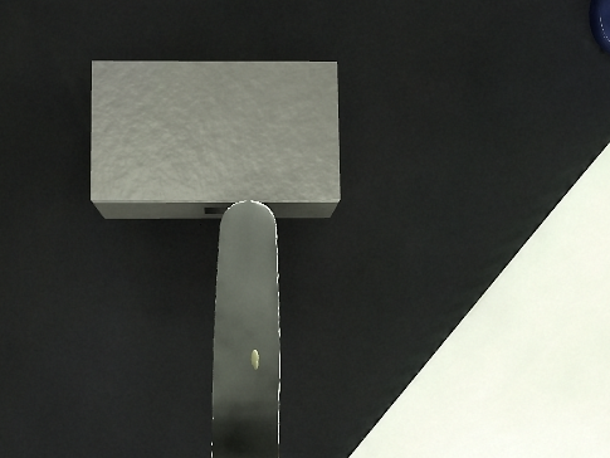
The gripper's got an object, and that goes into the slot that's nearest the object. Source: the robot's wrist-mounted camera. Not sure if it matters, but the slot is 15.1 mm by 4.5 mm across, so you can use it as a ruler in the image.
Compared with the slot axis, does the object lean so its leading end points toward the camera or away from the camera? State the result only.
Toward

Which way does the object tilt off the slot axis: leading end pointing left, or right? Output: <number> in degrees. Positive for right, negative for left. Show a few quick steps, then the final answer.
Leading end at [248, 202]
50 mm back along its center line: [247, 429]
If it were straight, that would be at [251, 432]
The difference has a component of 4.1 px left
At about 4.57 px/mm, that's 4.1 / 4.57 = 0.9 mm
Its rear end leans asin(0.9 / 50) = 1° that way, so its leading end points right
Answer: 1

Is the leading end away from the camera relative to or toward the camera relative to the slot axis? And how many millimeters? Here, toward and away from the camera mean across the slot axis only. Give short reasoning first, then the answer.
Leading end at [248, 202], slot at [236, 210]
Gap along the axis ≈ 1.2 mm
Pushed straight in, it lands at [248, 197]
Its miss has a component of 12.7 px toward the camera
Scale that way ≈ 1.61 px/mm
Offset = 12.7 / 1.61 = 7.9 mm
Answer: Toward, 7.9 mm

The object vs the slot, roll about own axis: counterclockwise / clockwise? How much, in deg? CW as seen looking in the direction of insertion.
Counterclockwise, 6 degrees

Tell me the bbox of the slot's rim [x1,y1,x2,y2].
[203, 207, 268, 214]

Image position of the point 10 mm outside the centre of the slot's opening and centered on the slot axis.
[236, 252]

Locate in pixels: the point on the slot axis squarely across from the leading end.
[236, 215]

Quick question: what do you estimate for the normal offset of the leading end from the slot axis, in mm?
8.4 mm

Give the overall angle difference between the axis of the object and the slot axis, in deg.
6 degrees
